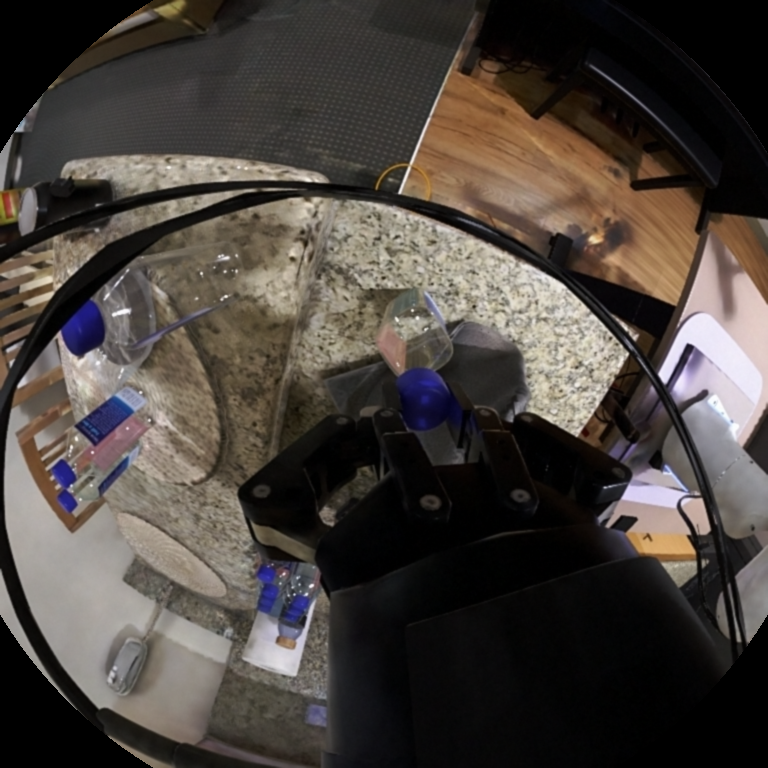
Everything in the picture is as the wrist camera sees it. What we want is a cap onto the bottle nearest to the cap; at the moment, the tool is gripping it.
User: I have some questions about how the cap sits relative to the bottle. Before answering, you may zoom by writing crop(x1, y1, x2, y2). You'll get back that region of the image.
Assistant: crop(350, 280, 500, 430)
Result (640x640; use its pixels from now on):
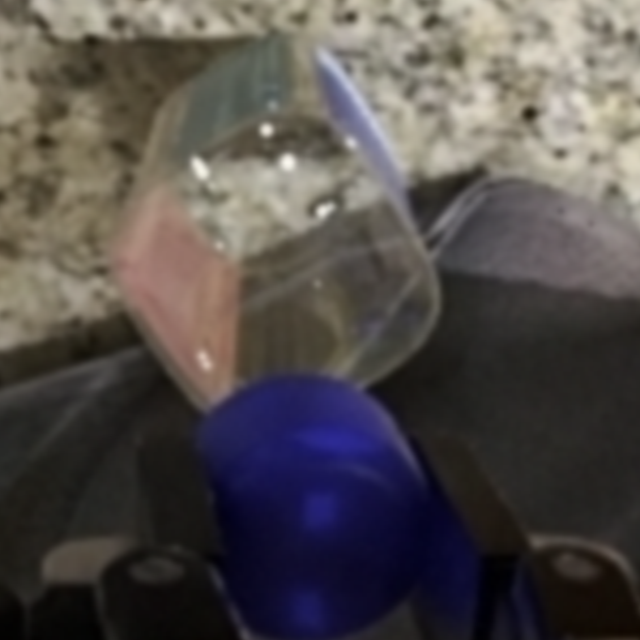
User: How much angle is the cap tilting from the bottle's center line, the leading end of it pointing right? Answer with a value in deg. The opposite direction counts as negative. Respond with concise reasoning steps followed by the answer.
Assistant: Leading end at (292, 481)
20 mm back along its center line: (320, 554)
If it were straight, that would be at (293, 560)
The difference has a component of 26.9 px right
At about 8.28 px/mm, that's 26.9 / 8.28 = 3.2 mm
Its tail end leans asin(3.2 / 20) = 9° that way, so its leading end points left
So: -9
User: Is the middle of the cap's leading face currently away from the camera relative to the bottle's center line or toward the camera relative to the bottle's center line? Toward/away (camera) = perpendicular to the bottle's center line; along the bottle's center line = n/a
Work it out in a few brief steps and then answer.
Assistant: Leading end at (292, 481), bottle at (274, 368)
Gap along the axis ≈ 61.7 mm
Pushed straight on, it lands at (291, 315)
Its miss has a component of 53.2 px toward the camera
Scale that way ≈ 5.21 px/mm
Offset = 53.2 / 5.21 = 10.2 mm
So: Toward
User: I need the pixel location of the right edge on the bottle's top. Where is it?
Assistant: (346, 368)
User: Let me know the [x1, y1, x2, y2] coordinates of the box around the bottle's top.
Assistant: [203, 301, 346, 431]
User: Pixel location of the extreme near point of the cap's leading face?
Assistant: (293, 372)
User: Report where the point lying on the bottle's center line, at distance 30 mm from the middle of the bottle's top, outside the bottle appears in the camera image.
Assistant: (273, 443)
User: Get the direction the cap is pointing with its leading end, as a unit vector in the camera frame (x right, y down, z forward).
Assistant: [-0.07, -0.42, 0.91]
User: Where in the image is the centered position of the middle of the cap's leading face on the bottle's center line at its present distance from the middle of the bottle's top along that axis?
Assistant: (270, 546)
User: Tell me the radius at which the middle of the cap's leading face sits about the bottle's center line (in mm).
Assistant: 10.6 mm
